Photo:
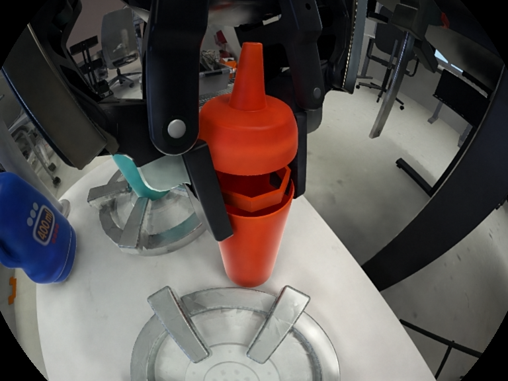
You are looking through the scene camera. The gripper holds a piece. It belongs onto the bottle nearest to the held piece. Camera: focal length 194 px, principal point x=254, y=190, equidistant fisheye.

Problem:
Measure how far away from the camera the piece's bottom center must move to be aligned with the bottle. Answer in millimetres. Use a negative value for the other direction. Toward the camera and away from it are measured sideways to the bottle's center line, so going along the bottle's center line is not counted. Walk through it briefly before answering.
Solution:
Bottom at x=245, y=140, bottle at x=251, y=169
Gap along the axis ≈ 10.8 mm
Pushed straight on, it lands at x=245, y=164
Its miss has a component of 5.1 px away from the camera
Scale that way ≈ 1.8 px/mm
Offset = 5.1 / 1.8 = 2.8 mm
So: -2.8
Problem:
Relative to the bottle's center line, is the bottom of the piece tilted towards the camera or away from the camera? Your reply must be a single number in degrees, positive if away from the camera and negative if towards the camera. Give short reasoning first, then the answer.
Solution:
If it were straight, the piece would be seen about 56° from end-on
It's seen about 55° from end-on
Its tail end leans 56 - 55 = 1° towards the camera, so its bottom points away from the camera
So: 1
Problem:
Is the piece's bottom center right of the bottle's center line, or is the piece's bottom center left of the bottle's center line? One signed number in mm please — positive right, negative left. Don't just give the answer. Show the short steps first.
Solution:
Bottom at x=245, y=140, bottle at x=251, y=169
Gap along the axis ≈ 10.8 mm
Pushed straight on, it lands at x=245, y=164
Its miss has a component of 5.8 px left
Scale that way ≈ 2.69 px/mm
Offset = 5.8 / 2.69 = 2.2 mm
So: -2.2
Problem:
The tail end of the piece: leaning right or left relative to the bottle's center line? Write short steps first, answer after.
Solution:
Bottom at x=245, y=140
30 mm back along its center line: x=250, y=51
If it were straight, that would be at x=246, y=50
The difference has a component of 3.6 px right
At about 3.82 px/mm, that's 3.6 / 3.82 = 0.9 mm
Its tail end leans asin(0.9 / 30) = 2° that way, so its bottom points left
So: Right
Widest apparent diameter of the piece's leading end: 103 px
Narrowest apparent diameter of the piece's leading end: 60 px
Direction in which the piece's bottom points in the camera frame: [-0.06, 0.65, 0.76]
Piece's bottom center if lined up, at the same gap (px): x=251, y=145
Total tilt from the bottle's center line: 2 deg
